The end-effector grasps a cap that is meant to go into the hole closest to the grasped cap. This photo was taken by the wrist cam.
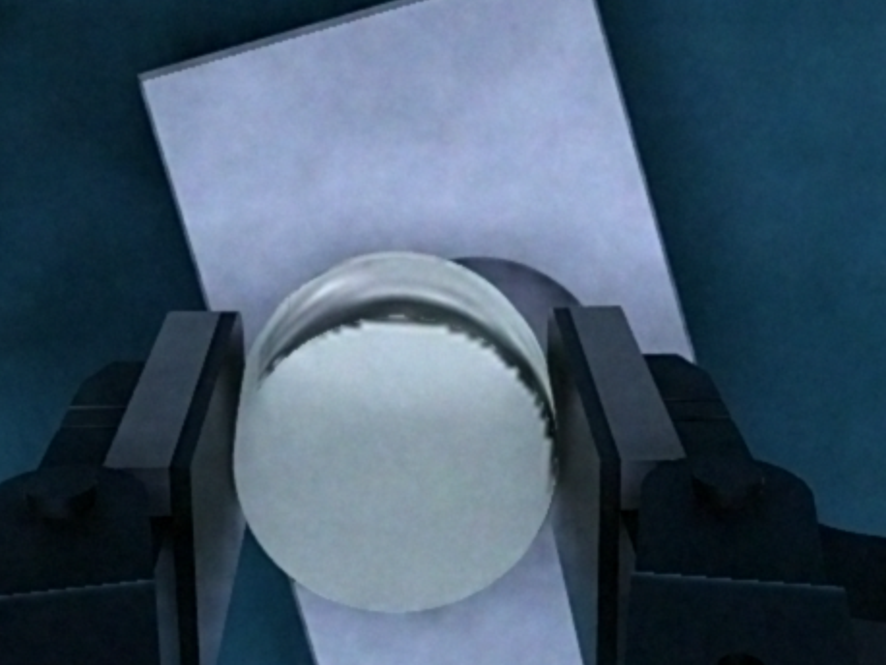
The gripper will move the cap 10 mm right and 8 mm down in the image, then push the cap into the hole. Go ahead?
Not yet. Swing the cap's back end 9 degrees up in the image, pivoting on its leading end. Then make that move, and push it straight in.

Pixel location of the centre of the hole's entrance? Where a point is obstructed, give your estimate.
(477, 391)

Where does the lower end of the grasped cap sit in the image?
(395, 389)

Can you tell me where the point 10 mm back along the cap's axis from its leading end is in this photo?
(396, 429)

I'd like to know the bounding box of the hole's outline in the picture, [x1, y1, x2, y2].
[340, 257, 613, 524]

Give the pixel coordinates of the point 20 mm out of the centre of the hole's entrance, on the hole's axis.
(484, 435)

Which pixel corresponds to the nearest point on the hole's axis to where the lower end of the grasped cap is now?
(489, 461)
